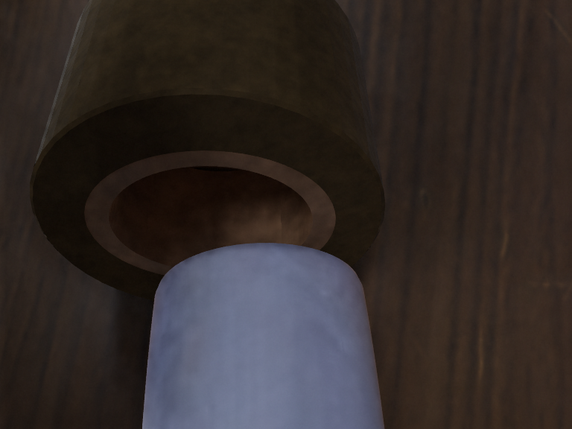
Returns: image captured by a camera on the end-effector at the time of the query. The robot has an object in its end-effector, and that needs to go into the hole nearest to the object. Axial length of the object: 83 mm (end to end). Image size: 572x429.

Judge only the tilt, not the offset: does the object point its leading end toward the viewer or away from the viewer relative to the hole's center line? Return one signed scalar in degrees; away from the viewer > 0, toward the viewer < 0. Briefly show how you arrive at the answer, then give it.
If it were straight, the object would be seen about 59° from end-on
It's seen about 58° from end-on
Its back end leans 59 - 58 = 1° toward the viewer, so its leading end points away from the viewer
So: 1
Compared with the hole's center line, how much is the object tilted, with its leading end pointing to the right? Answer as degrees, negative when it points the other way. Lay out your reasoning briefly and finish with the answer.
Leading end at (259, 291)
20 mm back along its center line: (263, 405)
If it were straight, that would be at (260, 406)
The difference has a component of 2.7 px to the right
At about 6.63 px/mm, that's 2.7 / 6.63 = 0.4 mm
Its back end leans asin(0.4 / 20) = 1° that way, so its leading end points to the left
So: -1
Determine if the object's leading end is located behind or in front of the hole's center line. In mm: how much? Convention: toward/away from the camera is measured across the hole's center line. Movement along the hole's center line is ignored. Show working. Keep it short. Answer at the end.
Leading end at (259, 291), hole at (212, 224)
Gap along the axis ≈ 11.9 mm
Pushed straight in, it lands at (259, 235)
Its miss has a component of 9.2 px away from the viewer
Scale that way ≈ 3.29 px/mm
Offset = 9.2 / 3.29 = 2.8 mm
So: Behind, 2.8 mm
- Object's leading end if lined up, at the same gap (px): (208, 281)
